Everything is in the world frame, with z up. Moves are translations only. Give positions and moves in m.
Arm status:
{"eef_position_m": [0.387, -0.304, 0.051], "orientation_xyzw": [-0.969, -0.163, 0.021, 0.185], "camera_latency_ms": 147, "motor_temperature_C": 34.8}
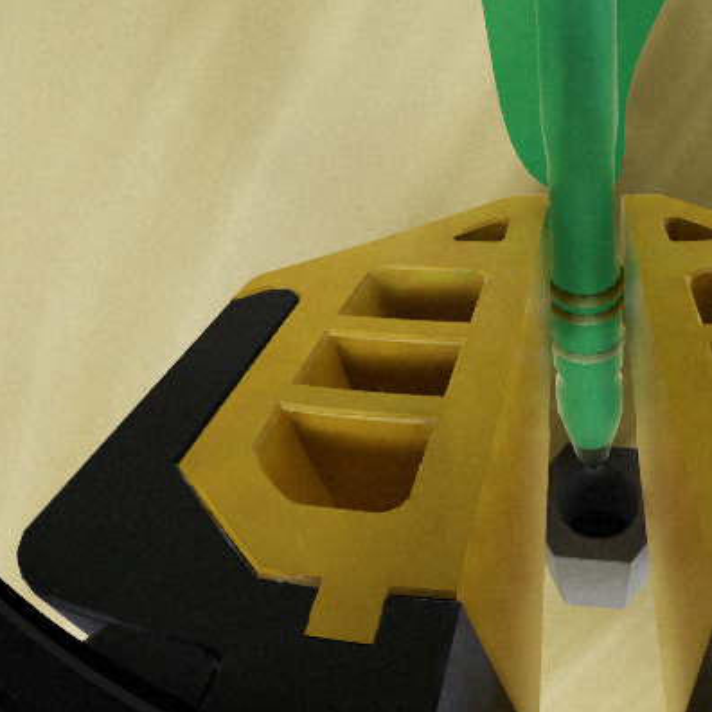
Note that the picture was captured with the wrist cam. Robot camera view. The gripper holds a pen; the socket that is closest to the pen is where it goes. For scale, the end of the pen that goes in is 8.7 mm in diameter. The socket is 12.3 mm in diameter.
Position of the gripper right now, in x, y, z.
[0.387, -0.304, 0.051]
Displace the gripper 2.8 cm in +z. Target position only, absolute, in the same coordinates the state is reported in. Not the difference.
[0.387, -0.304, 0.079]
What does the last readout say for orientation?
[-0.969, -0.163, 0.021, 0.185]
